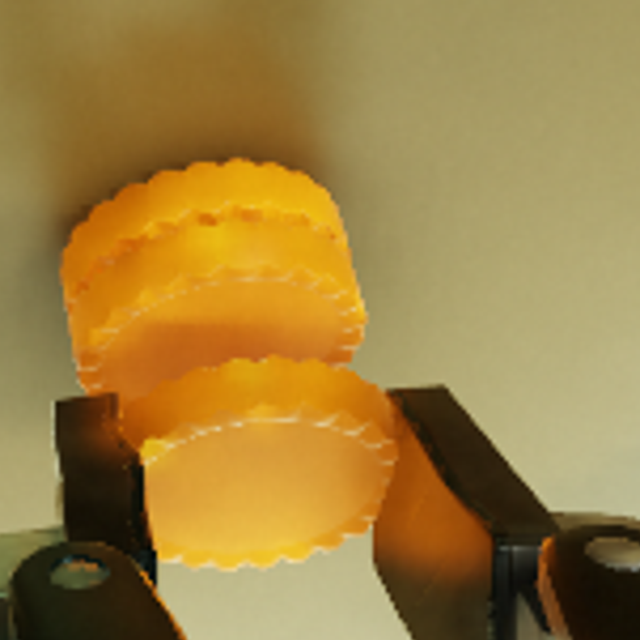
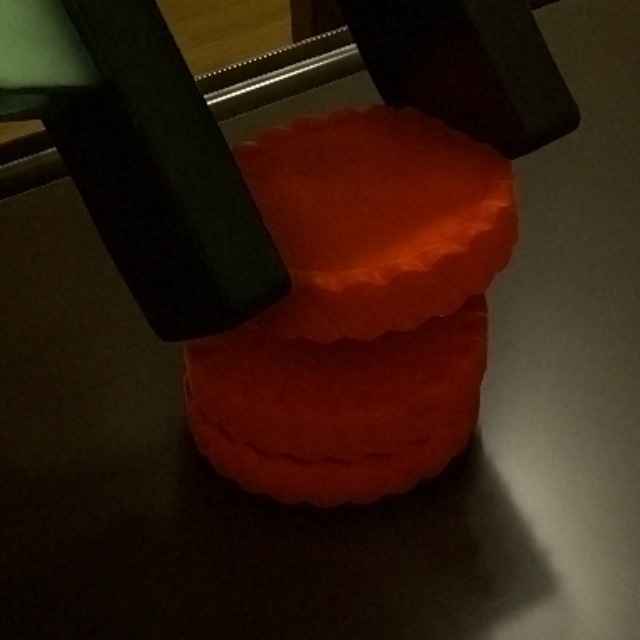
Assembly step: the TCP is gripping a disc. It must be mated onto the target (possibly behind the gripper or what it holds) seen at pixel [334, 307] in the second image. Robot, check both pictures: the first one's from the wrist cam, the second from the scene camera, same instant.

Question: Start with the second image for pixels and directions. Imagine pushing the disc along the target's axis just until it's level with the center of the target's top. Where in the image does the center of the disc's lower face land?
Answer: (361, 316)
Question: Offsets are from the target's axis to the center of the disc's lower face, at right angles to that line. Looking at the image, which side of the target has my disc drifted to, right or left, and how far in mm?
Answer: Right, 2.7 mm
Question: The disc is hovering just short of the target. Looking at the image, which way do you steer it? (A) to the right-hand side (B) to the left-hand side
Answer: B
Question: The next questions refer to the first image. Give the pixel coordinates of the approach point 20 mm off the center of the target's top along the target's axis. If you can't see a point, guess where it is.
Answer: (260, 519)
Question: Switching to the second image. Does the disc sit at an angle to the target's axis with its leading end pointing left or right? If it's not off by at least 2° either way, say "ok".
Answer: Right
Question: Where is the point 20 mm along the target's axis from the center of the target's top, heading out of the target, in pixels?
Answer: (326, 144)
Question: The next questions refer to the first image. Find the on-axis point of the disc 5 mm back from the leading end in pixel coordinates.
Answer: (253, 482)
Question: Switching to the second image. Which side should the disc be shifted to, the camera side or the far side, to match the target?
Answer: The far side, 1.8 mm.
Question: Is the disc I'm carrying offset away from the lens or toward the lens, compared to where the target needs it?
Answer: It's offset toward the lens.
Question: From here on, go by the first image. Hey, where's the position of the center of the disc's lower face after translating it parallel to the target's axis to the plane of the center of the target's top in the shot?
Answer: (229, 368)
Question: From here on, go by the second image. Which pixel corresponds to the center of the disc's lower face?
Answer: (358, 242)
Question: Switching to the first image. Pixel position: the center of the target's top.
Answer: (222, 355)
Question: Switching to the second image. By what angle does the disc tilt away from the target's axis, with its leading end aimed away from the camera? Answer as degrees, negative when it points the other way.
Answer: -1.0
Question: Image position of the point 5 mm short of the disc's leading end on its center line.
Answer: (351, 200)
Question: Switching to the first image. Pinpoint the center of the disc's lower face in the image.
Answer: (246, 443)
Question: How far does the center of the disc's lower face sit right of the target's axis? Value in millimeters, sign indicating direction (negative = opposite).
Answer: 0.4
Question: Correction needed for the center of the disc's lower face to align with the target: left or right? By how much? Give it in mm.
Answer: 0.4 mm left
